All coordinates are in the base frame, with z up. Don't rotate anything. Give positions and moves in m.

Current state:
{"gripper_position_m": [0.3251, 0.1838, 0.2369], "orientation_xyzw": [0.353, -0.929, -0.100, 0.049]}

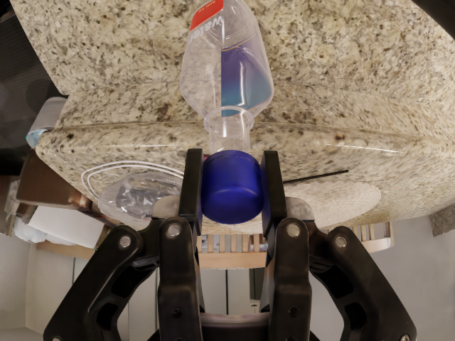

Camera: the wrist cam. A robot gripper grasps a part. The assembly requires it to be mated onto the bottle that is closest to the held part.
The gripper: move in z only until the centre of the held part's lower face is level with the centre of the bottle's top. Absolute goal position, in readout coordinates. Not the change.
[0.3251, 0.1838, 0.2153]
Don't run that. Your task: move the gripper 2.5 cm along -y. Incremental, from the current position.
[0.0000, -0.0250, 0.0000]
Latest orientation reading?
[0.353, -0.929, -0.100, 0.049]
